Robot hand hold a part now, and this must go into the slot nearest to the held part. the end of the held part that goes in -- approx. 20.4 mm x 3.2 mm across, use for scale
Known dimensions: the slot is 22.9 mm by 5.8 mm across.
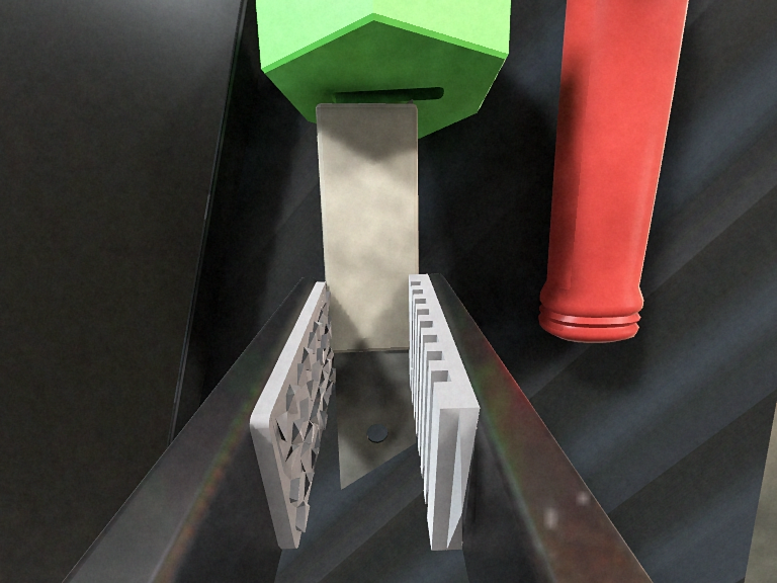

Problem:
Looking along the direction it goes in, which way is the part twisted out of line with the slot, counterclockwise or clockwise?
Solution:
It's twisted 8° clockwise out of line.
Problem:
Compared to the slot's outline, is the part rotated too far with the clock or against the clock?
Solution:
with
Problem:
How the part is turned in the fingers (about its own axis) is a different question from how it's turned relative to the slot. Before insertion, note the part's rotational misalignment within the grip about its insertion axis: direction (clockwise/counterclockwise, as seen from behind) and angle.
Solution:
Clockwise, 3°
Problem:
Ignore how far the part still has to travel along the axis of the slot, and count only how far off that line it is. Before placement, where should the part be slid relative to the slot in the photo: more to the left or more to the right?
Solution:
It should be slid more to the right.
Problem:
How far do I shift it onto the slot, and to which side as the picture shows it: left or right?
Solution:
3.6 mm to the right
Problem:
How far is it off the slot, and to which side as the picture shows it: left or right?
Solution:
3.6 mm to the left
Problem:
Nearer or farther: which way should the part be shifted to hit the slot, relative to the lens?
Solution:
Farther
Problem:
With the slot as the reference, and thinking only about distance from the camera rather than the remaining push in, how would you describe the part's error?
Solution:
Closer to the camera than the target
